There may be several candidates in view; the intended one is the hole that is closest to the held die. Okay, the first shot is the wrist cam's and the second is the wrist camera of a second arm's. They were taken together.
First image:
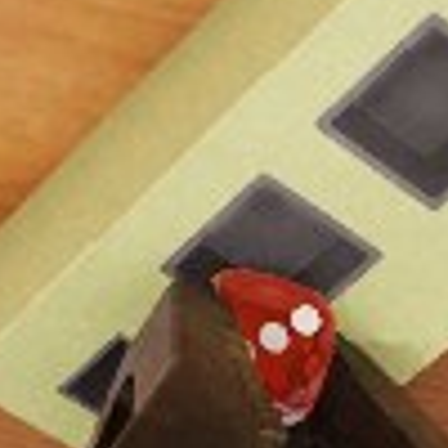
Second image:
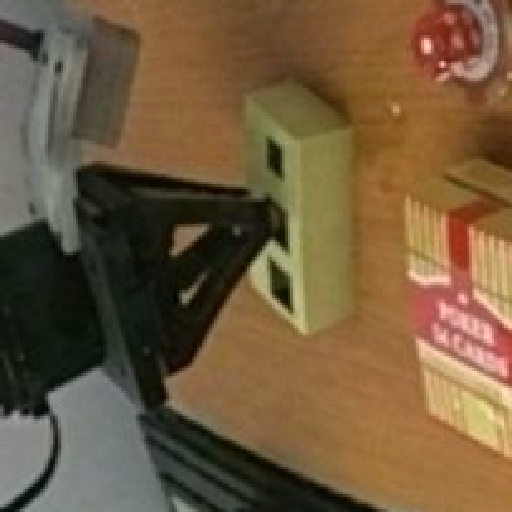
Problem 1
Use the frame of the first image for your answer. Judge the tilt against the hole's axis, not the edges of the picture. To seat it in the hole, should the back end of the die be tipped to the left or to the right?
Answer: right

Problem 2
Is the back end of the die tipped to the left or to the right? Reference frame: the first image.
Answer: left

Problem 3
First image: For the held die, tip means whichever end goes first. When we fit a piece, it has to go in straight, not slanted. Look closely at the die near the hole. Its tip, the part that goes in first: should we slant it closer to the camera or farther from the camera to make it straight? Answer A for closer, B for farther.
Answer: B
